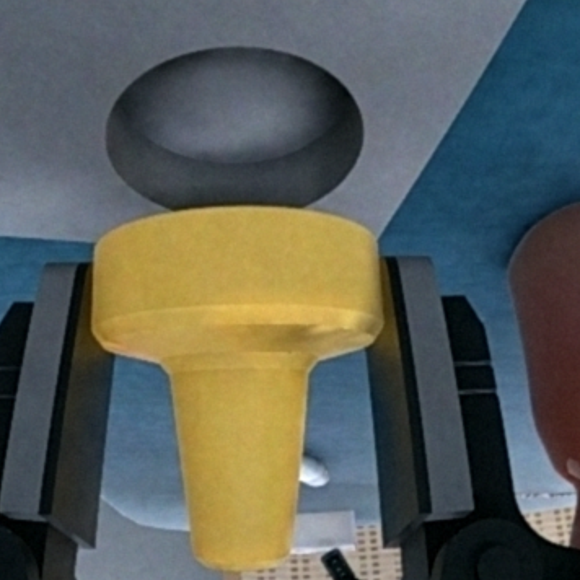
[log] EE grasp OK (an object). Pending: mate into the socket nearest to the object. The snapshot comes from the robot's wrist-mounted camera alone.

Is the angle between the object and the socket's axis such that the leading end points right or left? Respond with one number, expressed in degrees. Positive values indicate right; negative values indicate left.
0
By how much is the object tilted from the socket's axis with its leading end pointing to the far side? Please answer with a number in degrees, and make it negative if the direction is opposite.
-17
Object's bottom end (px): [236, 250]
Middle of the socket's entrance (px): [235, 146]
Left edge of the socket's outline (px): [106, 150]
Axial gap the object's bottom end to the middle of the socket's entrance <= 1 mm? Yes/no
No
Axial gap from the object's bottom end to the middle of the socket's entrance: 20.3 mm
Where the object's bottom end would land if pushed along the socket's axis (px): [234, 147]
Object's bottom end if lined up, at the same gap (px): [237, 249]
